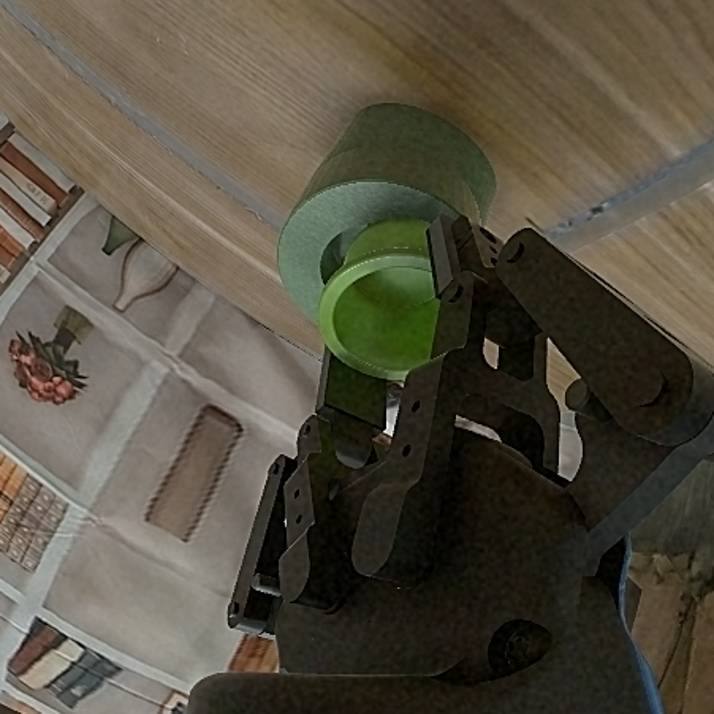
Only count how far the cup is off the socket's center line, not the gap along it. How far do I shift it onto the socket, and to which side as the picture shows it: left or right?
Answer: 7.3 mm to the left

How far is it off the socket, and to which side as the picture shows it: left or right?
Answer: 7.3 mm to the right

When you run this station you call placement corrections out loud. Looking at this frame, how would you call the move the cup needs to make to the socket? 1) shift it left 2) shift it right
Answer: 1

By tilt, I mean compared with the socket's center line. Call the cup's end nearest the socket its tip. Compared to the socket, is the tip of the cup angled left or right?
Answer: Left.

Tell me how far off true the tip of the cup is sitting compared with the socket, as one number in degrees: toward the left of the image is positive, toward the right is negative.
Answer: 4.1°

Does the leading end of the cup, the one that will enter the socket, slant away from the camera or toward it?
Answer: away

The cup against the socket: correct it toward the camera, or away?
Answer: away

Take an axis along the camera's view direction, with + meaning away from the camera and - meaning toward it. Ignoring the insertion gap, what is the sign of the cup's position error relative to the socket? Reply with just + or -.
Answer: -

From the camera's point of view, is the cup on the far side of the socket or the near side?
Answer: The near side
